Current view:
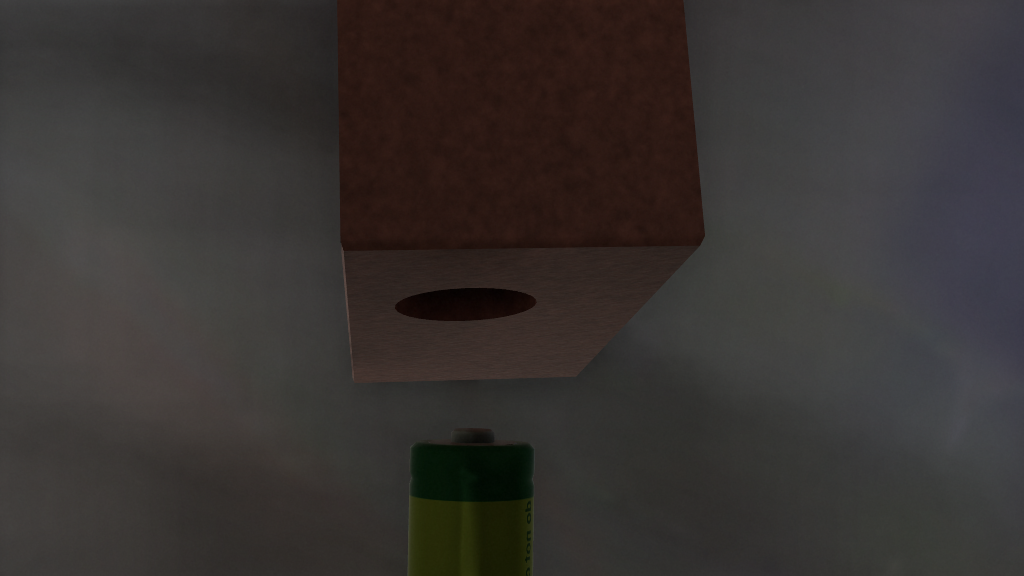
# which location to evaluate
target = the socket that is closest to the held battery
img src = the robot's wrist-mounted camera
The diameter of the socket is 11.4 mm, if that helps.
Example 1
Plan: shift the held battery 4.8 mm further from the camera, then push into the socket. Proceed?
Not yet. That move goes the wrong way. Swing the held battery's rear end 3 degrees to the right and 11 degrees nearer to the camera, pivoting on its leading end. Shift the held battery 4.8 mm nearer to the camera. Then push it straight in.
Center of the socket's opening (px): (465, 305)
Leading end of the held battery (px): (472, 429)
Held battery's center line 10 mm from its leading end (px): (470, 551)
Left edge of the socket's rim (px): (394, 308)
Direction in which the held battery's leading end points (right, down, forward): [0.02, -1.00, 0.06]
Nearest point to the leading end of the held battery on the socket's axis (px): (470, 421)
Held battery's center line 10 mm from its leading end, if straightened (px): (477, 552)
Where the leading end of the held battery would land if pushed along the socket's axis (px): (468, 318)
